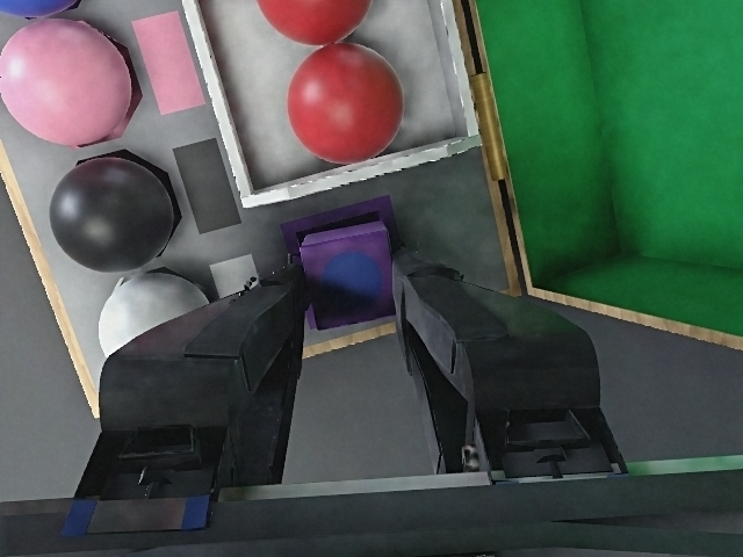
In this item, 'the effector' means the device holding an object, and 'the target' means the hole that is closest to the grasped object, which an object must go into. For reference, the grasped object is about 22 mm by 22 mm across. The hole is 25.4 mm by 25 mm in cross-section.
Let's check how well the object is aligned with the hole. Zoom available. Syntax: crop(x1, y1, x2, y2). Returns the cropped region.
crop(250, 190, 420, 360)
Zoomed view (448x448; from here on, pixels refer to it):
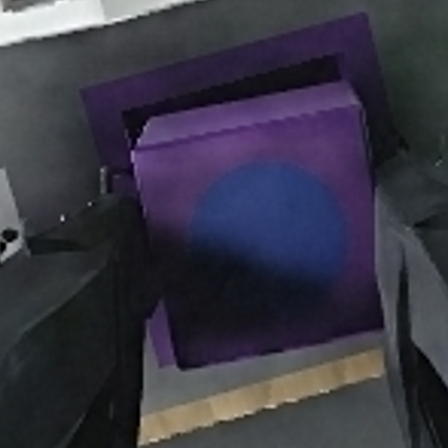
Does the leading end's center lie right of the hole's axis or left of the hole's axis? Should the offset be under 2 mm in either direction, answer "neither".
neither
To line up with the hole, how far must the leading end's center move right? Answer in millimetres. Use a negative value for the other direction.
-0.2
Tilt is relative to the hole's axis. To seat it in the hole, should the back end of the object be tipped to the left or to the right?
right
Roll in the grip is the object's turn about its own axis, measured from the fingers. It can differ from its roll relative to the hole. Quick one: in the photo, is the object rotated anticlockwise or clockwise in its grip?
It's rotated anticlockwise in its grip.
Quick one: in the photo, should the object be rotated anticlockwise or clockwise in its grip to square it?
It should be rotated clockwise in its grip.
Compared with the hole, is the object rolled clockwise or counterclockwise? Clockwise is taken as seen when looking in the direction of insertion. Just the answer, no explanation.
clockwise
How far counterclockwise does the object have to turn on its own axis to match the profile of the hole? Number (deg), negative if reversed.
+3
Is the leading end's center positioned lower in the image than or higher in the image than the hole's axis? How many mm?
higher, 0.1 mm
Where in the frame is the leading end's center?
(267, 199)
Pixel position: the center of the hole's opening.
(261, 192)
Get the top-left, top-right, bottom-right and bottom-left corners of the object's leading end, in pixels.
(145, 117), (350, 78), (386, 279), (187, 317)
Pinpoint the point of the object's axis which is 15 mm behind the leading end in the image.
(268, 226)
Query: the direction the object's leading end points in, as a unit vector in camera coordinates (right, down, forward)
[-0.04, -0.19, 0.98]
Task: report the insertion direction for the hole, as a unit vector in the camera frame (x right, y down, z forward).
[-0.14, -0.20, 0.97]
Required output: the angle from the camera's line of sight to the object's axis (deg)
10°
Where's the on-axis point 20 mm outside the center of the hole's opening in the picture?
(281, 228)
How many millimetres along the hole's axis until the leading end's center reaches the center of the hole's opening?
Hard to tell from nearly end-on: roughly 2 to 21 mm. A look from the side would help.
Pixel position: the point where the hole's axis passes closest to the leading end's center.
(265, 200)
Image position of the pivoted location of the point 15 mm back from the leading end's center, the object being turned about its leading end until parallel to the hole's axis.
(283, 226)
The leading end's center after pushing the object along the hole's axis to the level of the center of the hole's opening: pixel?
(262, 191)
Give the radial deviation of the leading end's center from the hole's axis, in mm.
0.2 mm
